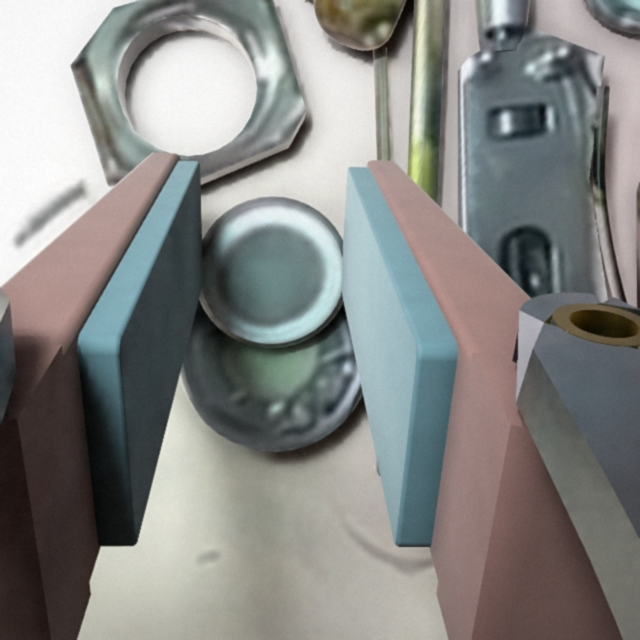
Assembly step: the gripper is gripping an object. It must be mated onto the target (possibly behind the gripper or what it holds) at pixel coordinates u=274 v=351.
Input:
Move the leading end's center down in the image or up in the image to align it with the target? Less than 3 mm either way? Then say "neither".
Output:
Down
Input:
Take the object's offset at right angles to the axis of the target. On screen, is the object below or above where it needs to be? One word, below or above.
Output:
above
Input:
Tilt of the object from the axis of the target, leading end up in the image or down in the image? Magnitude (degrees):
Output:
Up, 13 deg
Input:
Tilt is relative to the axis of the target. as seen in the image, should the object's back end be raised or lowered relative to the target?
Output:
it should be raised.
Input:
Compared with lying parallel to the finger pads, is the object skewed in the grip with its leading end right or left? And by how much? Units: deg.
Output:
0 deg
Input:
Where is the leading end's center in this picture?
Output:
[272, 272]
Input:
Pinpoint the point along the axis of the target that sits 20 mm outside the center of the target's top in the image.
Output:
[274, 359]
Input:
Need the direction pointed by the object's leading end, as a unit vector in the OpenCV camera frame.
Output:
[-0.06, -0.24, 0.97]
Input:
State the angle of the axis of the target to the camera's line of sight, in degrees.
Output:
3 deg
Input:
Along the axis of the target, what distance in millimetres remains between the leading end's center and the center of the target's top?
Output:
Can't tell exactly from nearly end-on: roughly 0 to 9 mm. A side view would settle it.
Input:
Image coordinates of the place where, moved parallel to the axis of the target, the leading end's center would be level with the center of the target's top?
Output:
[272, 273]
